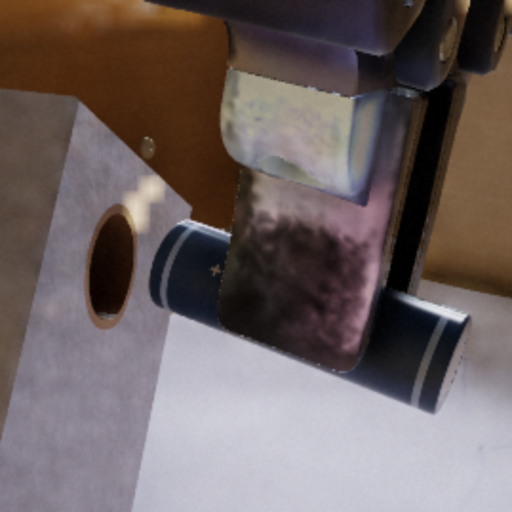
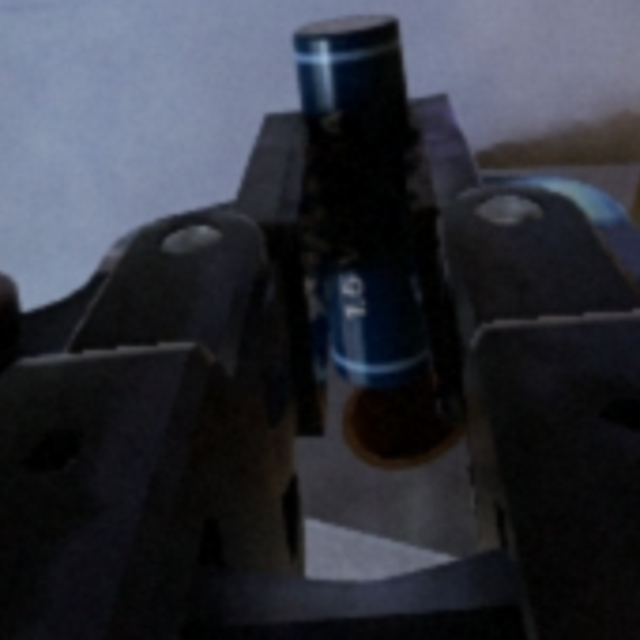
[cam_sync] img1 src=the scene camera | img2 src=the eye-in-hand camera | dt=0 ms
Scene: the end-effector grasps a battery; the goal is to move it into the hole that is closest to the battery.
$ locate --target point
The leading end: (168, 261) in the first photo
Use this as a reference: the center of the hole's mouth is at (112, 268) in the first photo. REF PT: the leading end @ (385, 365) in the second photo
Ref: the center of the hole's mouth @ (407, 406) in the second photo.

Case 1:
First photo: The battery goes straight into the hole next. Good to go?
No. Swing the battery's back end 11° up in the image and 9° away from the camera, pivoting on its leading end. Move the battery 2.3 mm down in the image. Then push it straight in.
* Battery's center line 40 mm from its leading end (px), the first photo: (402, 348)
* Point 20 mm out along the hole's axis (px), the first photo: (232, 285)
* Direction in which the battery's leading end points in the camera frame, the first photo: [-0.90, -0.31, 0.32]
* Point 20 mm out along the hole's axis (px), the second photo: (360, 288)
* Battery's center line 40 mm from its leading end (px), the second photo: (348, 81)
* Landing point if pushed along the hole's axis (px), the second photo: (407, 419)
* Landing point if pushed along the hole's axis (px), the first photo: (113, 254)
